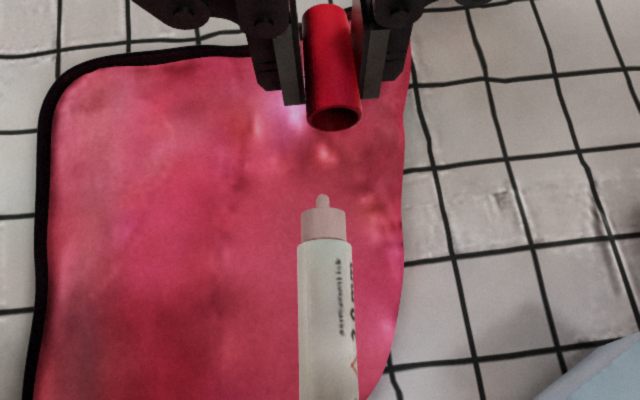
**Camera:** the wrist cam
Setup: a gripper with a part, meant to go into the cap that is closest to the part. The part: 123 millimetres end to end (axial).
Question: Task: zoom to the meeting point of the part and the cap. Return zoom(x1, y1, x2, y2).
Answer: zoom(160, 90, 450, 380)
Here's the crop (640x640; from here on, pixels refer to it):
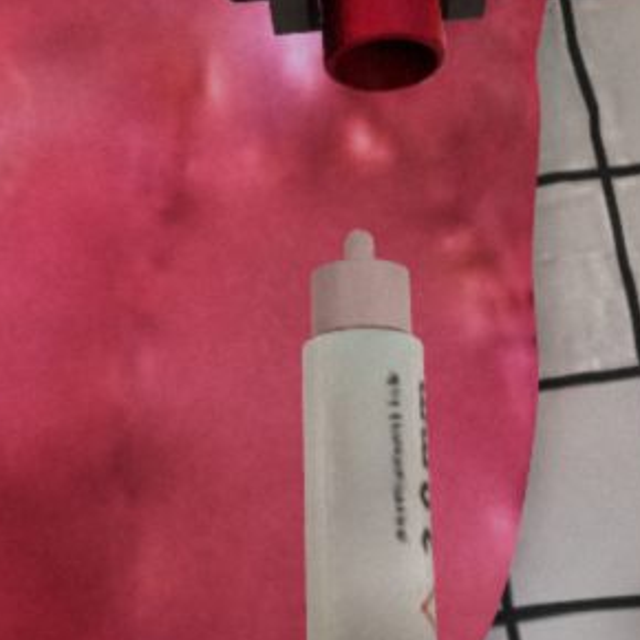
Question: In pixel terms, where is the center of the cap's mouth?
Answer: [385, 65]
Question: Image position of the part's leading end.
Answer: [358, 230]
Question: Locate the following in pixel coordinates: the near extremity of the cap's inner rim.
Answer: [384, 39]
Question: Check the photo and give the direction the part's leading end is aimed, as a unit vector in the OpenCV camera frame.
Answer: [-0.03, -0.94, 0.34]
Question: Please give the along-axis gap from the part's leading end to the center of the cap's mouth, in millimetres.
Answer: 21.4 mm
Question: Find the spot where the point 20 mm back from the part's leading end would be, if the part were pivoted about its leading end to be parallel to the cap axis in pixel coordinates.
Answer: [372, 380]
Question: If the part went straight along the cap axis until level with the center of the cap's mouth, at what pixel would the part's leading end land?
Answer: [345, 83]
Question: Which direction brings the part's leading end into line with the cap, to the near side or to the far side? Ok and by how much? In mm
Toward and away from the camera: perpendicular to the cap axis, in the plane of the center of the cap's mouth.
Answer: near side, 4.0 mm
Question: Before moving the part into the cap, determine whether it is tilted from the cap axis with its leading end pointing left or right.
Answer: right
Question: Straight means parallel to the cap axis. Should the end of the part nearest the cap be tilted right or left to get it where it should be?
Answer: left
